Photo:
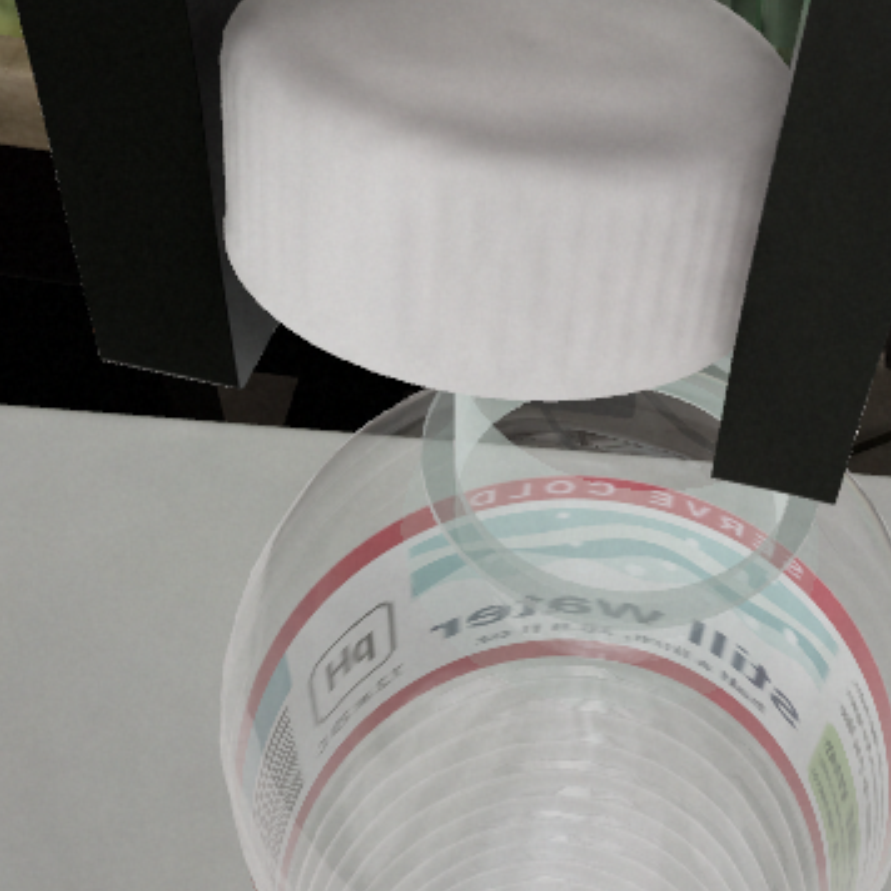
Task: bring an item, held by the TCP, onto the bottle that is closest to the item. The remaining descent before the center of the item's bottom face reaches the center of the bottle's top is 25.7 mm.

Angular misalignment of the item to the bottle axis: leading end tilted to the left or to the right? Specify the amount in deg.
left, 1°
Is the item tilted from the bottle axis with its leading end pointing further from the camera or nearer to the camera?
nearer
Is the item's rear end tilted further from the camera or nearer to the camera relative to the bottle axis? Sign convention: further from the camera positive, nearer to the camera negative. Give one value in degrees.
12
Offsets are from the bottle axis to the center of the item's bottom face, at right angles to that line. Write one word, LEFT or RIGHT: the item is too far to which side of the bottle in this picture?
LEFT
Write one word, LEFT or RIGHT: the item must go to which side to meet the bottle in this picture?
RIGHT
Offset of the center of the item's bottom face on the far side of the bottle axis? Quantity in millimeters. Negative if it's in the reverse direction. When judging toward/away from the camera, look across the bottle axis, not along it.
-7.0
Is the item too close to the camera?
Yes.
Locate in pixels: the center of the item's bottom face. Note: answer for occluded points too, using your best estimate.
(511, 236)
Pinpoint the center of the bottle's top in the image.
(628, 448)
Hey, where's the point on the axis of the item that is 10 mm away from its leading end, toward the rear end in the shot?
(527, 58)
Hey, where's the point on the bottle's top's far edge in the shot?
(638, 304)
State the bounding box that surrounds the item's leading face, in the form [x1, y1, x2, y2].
[224, 111, 769, 400]
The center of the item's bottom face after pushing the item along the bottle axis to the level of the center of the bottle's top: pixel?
(499, 517)
